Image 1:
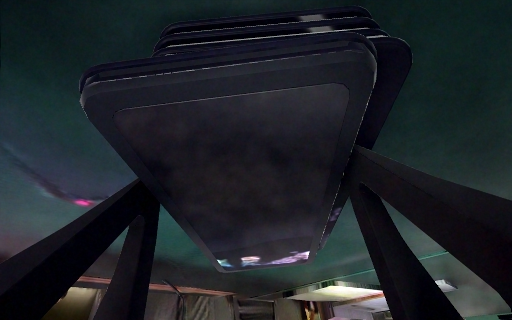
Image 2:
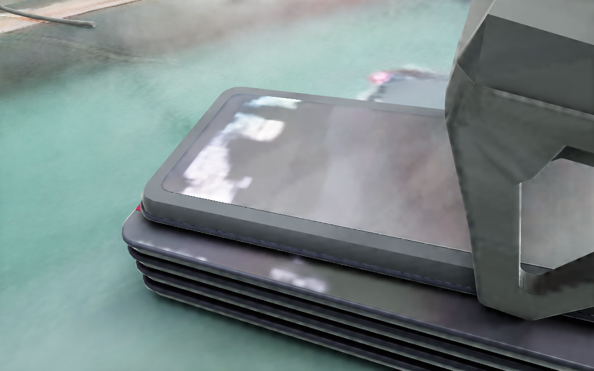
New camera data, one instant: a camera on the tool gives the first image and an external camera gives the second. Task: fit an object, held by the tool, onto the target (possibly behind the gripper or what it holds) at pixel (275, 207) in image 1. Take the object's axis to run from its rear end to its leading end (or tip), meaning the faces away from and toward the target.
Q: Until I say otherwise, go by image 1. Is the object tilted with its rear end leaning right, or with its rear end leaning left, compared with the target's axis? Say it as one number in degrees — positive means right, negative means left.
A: 1
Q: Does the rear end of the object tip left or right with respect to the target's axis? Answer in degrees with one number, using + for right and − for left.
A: 1
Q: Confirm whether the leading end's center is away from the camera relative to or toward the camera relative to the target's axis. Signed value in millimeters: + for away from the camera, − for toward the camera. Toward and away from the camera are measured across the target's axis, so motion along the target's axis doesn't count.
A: -3.6
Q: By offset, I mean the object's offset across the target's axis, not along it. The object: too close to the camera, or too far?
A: Too close
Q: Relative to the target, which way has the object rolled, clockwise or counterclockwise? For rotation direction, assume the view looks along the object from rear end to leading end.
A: Counterclockwise
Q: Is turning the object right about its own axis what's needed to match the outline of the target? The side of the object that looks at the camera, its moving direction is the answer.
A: Yes
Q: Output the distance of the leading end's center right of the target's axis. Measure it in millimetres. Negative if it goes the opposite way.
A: -10.6
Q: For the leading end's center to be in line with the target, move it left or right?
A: Right
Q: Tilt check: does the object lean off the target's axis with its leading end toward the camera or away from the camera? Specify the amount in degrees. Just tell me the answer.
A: 0 deg
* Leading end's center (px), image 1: x=255, y=210
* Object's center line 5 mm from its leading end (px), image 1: x=256, y=219
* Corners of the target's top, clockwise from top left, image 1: x=122, y=63, x=431, y=35, x=322, y=251, x=228, y=258
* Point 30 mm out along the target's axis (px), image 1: x=282, y=267
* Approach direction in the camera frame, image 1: [-0.05, -0.78, 0.62]
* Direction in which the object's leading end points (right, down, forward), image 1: [-0.07, -0.77, 0.63]
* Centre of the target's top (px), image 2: x=379, y=209
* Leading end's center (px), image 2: x=398, y=184
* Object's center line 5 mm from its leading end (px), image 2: x=398, y=173
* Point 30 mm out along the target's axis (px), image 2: x=380, y=136
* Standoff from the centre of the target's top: 2.7 mm
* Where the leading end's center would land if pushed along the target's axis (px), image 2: x=397, y=190
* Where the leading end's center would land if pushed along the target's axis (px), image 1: x=255, y=205
